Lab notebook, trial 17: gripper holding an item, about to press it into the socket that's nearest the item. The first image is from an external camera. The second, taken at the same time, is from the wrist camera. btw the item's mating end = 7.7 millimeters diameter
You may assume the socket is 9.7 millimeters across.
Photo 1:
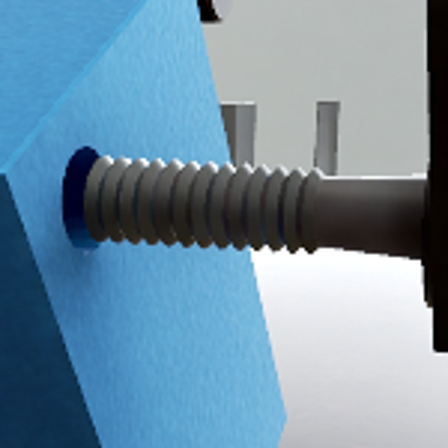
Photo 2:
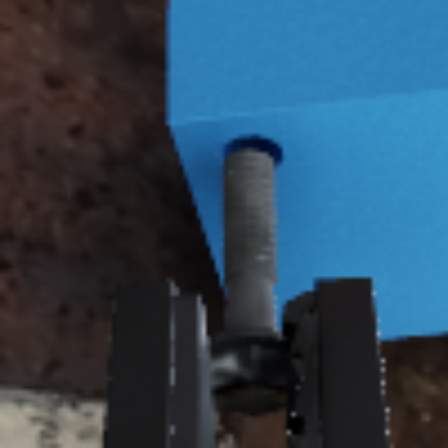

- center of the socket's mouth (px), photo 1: (87, 200)
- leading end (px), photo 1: (103, 199)
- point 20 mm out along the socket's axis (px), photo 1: (304, 198)
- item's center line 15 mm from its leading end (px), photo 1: (267, 208)
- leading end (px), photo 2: (248, 164)
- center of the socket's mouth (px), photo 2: (251, 156)
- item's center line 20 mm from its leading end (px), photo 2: (250, 285)
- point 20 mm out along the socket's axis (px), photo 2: (256, 271)
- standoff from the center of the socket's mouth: 2 mm
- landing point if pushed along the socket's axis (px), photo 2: (247, 155)
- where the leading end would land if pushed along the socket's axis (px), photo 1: (84, 199)
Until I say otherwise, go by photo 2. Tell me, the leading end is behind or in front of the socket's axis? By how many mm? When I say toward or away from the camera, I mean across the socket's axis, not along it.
0 mm
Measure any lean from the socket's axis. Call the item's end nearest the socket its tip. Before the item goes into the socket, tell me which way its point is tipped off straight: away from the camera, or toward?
Toward
